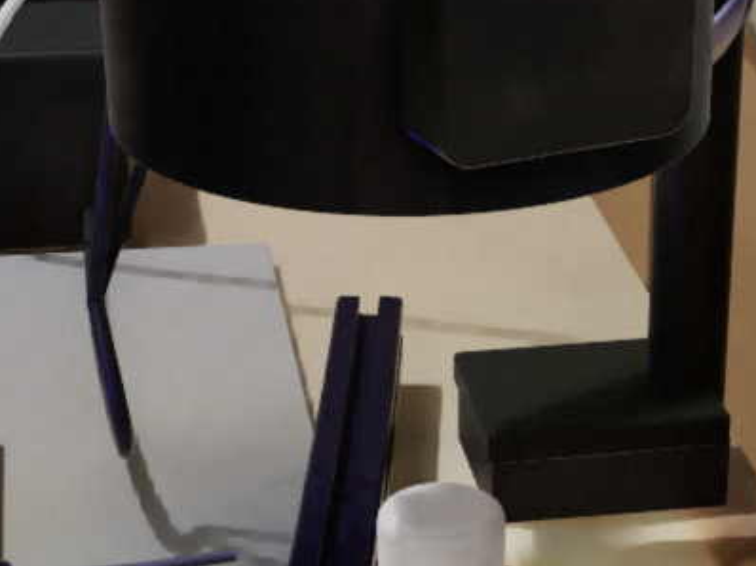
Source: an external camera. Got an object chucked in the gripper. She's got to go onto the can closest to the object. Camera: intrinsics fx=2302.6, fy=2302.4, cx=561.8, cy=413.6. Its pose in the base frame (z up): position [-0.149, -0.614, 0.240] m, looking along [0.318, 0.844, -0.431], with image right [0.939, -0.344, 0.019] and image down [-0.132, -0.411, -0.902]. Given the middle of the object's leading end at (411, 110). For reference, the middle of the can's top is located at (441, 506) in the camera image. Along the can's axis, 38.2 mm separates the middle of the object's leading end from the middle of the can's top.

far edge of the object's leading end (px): (412, 25)
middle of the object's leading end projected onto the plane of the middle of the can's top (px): (415, 502)

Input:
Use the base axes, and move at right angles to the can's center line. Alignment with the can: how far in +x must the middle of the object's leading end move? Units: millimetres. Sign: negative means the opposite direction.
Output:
2.0

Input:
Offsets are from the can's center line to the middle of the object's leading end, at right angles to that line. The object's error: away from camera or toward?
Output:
Away from the camera.

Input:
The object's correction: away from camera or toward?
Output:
Toward the camera.

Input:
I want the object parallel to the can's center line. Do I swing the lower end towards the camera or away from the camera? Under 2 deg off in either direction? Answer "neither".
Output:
neither

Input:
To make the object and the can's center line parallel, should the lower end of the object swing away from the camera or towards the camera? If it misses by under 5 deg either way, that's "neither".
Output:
neither

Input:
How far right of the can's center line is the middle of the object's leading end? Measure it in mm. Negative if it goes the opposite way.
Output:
-2.4

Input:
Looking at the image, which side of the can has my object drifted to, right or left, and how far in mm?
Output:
Left, 2.4 mm

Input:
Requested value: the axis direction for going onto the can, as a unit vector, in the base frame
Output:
[0.00, 0.00, -1.00]

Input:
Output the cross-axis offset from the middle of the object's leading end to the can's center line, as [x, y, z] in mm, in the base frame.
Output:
[2.0, -1.5, 0.0]

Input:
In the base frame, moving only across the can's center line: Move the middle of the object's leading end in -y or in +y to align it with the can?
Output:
-y

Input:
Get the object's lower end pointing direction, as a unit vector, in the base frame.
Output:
[0.01, 0.01, -1.00]
